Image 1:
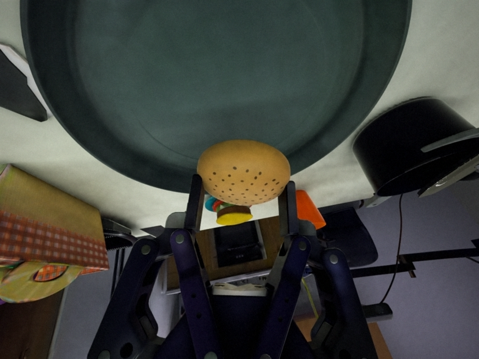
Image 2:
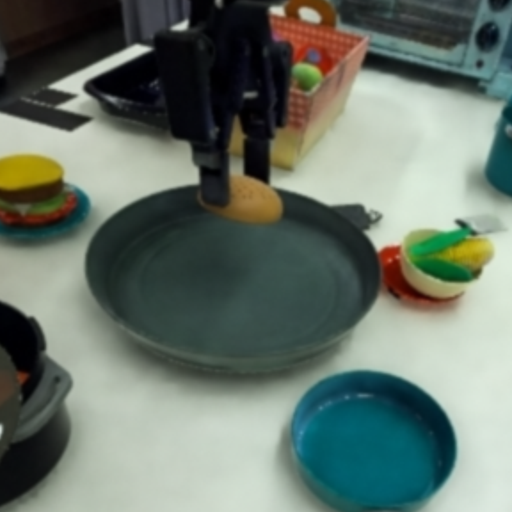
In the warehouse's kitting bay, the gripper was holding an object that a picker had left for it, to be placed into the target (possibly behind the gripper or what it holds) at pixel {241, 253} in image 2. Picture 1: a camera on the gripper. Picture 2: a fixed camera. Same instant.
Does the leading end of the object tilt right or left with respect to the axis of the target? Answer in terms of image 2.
Left

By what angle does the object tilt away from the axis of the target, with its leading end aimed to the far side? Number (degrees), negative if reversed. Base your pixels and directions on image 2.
-11

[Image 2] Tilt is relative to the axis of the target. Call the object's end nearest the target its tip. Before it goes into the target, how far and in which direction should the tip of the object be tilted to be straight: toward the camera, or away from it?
11° away from the camera

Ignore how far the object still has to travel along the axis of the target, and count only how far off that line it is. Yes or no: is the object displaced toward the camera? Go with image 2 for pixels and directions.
No
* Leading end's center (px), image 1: (243, 170)
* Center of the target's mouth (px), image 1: (236, 129)
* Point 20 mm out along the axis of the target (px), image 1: (240, 147)
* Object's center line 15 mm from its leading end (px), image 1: (242, 187)
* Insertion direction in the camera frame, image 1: [-0.18, -0.86, 0.49]
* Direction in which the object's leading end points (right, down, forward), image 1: [0.08, -0.83, 0.56]
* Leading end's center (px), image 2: (240, 207)
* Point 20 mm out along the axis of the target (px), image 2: (241, 232)
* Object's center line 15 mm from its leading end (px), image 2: (243, 188)
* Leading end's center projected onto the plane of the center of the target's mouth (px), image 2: (241, 252)
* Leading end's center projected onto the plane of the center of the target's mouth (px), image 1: (234, 130)

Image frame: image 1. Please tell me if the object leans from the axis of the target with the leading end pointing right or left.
Right
